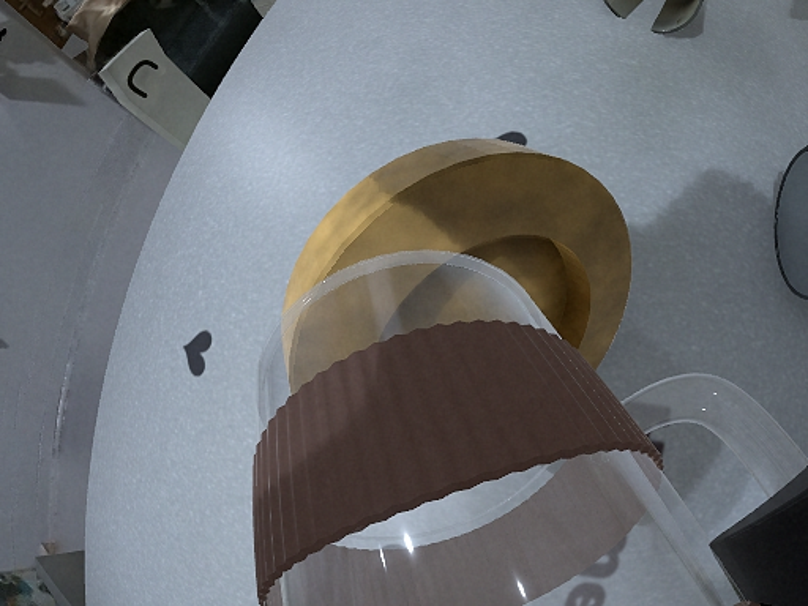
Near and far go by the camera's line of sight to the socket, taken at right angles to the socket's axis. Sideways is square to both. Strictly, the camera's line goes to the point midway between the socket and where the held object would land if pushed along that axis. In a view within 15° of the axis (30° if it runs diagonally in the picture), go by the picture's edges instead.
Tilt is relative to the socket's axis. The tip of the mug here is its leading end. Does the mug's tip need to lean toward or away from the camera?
It needs to lean toward the camera.

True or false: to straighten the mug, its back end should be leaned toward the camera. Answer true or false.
false

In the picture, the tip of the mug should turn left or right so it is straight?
left

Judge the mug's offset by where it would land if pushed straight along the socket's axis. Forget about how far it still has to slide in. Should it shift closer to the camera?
No

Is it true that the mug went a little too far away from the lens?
No

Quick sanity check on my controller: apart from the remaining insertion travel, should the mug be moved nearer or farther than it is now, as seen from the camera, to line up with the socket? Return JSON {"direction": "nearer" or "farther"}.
{"direction": "farther"}

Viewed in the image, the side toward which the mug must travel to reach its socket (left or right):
Right
